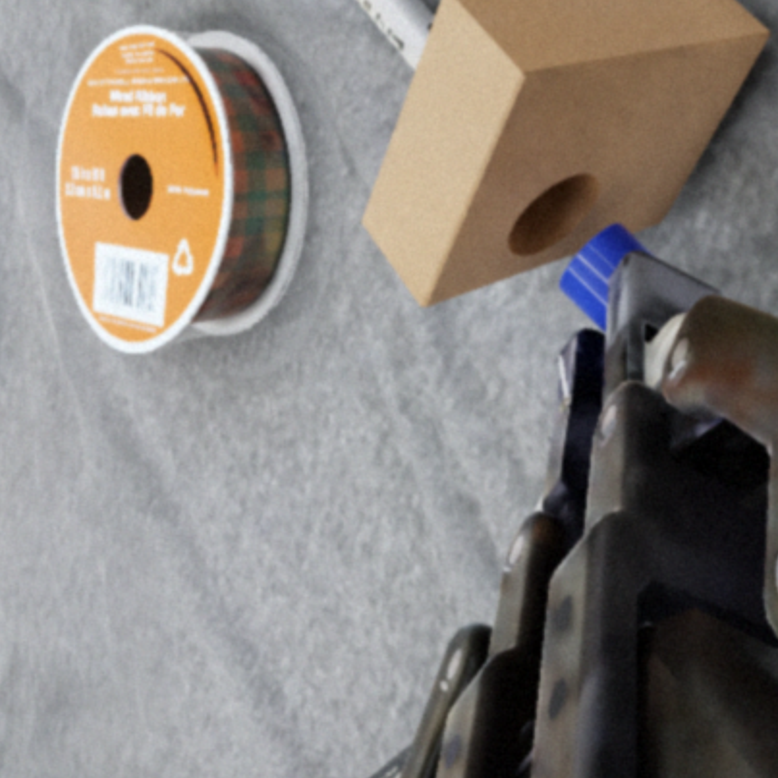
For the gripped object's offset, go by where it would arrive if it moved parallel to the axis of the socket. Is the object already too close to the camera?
No

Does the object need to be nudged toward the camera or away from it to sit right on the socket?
Toward it

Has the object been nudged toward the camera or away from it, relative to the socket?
Away from it

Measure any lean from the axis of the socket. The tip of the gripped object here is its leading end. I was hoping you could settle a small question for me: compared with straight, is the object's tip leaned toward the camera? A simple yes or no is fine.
Yes

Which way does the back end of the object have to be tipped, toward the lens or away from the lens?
Toward the lens

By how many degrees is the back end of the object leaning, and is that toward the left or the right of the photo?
6°, toward the right.

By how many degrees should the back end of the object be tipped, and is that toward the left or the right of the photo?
6°, toward the left.
